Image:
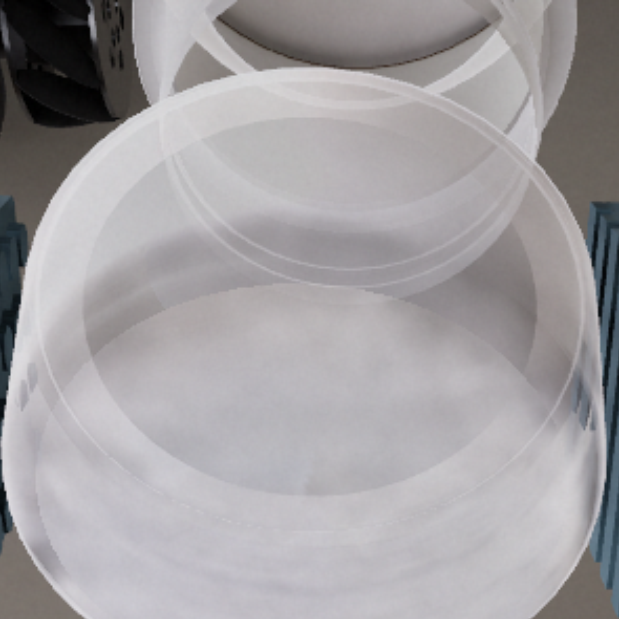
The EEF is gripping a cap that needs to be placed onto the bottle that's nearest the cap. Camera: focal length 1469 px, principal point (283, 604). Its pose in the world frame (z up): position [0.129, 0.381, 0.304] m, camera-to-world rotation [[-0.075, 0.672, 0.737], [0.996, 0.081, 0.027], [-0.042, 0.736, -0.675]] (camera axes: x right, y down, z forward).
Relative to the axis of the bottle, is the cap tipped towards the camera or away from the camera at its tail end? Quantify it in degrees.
1° towards

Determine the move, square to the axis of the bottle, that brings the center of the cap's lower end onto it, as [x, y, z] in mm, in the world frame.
[-0.8, 2.7, 0.0]

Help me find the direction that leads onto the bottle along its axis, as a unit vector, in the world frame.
[0.00, 0.00, -1.00]

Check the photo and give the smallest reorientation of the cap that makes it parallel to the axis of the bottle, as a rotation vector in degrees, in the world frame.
[0, 1, 0]

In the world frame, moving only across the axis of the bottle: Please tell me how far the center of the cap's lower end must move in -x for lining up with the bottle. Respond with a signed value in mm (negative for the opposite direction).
0.8
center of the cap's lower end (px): (308, 327)
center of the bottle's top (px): (349, 132)
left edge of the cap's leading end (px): (28, 319)
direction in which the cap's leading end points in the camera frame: [0.04, -0.72, 0.69]
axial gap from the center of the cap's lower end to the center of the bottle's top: 27.4 mm
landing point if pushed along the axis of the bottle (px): (317, 137)
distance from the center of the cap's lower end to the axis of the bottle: 2.8 mm
